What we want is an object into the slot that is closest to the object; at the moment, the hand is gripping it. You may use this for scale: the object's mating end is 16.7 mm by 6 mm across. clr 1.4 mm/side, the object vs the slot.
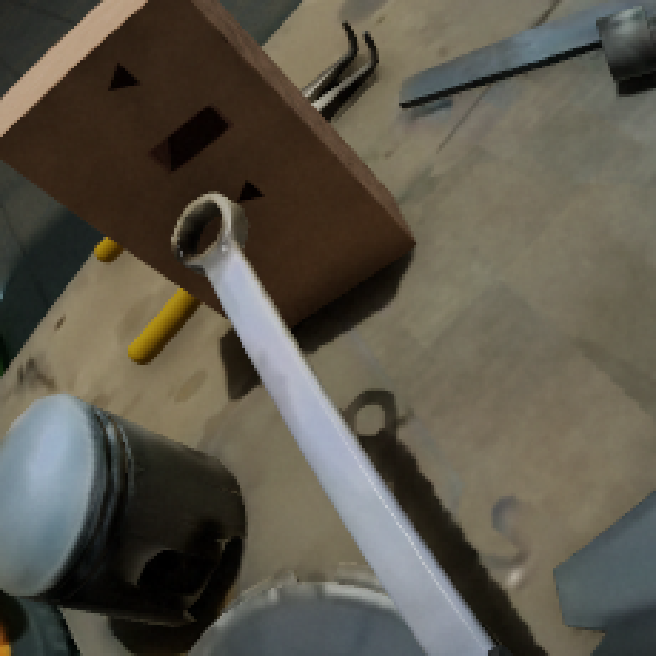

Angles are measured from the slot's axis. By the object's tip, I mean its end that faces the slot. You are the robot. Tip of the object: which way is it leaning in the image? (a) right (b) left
b
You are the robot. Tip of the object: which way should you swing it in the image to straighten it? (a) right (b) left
a
